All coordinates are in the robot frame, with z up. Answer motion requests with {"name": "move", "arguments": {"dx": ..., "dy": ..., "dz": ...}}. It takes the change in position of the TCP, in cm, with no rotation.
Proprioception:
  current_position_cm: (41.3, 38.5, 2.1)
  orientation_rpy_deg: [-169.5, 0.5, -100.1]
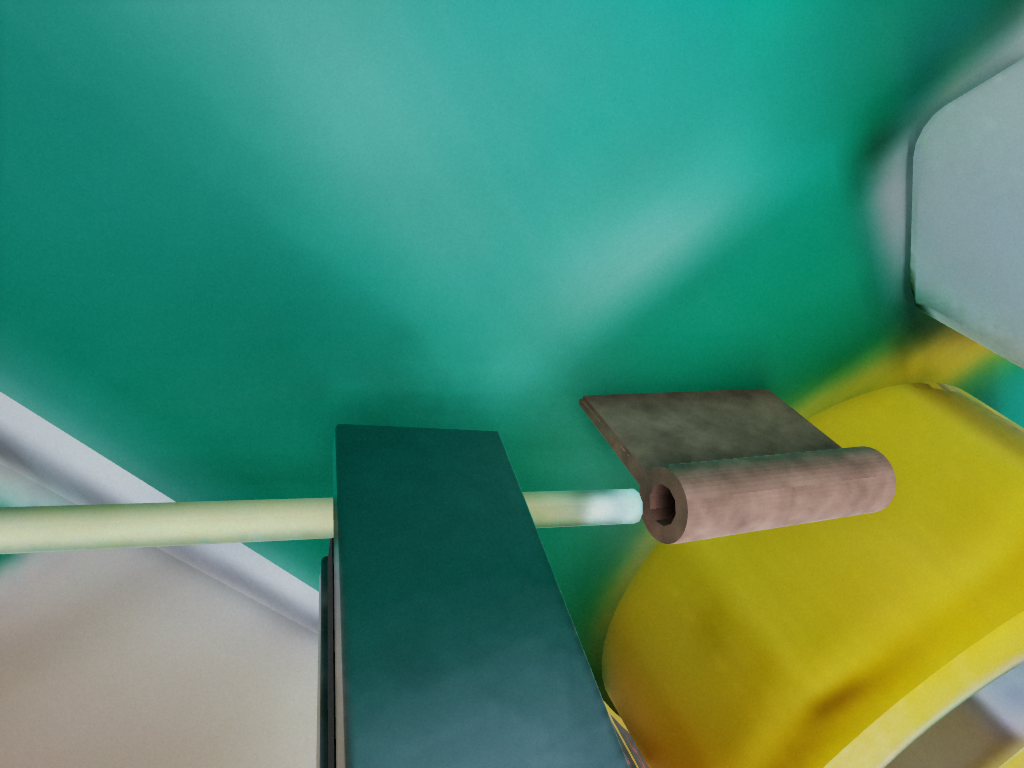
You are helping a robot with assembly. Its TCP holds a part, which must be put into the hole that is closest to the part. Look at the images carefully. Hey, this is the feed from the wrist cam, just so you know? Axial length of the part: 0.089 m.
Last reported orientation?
[-169.5, 0.5, -100.1]
